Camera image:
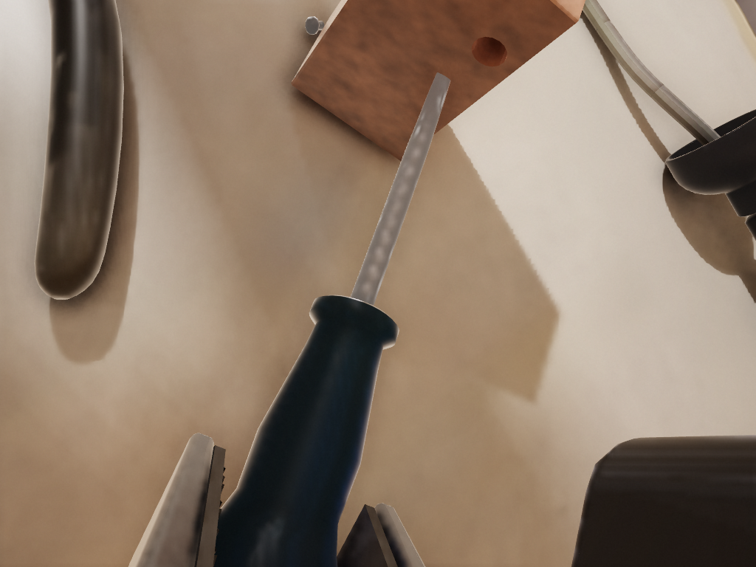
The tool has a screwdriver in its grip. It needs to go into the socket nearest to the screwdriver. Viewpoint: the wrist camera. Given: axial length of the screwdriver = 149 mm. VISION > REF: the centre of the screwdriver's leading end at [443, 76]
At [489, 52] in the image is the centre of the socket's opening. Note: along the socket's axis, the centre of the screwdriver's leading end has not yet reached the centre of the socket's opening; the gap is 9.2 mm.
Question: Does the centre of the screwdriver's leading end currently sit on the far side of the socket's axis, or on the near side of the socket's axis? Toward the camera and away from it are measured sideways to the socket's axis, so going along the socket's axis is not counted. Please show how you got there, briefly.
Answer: Leading end at [443, 76], socket at [489, 52]
Gap along the axis ≈ 9.2 mm
Pushed straight in, it lands at [455, 50]
Its miss has a component of 12.3 px to the far side
Scale that way ≈ 3.15 px/mm
Offset = 12.3 / 3.15 = 3.9 mm
So: Far side
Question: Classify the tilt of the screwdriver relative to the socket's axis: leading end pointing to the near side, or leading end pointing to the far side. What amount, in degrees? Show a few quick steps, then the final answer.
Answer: Leading end at [443, 76]
50 mm back along its center line: [380, 249]
If it were straight, that would be at [369, 243]
The difference has a component of 1.0 px to the far side
At about 2.14 px/mm, that's 1.0 / 2.14 = 0.5 mm
Its rear end leans asin(0.5 / 50) = 1° that way, so its leading end points to the near side
So: Near side, 1 degree
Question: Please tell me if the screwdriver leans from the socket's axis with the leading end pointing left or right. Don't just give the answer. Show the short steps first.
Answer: Leading end at [443, 76]
50 mm back along its center line: [380, 249]
If it were straight, that would be at [369, 243]
The difference has a component of 12.8 px right
At about 4.73 px/mm, that's 12.8 / 4.73 = 2.7 mm
Its rear end leans asin(2.7 / 50) = 3° that way, so its leading end points left
So: Left
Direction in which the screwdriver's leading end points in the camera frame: [0.31, -0.87, 0.39]
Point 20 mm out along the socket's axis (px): [464, 111]
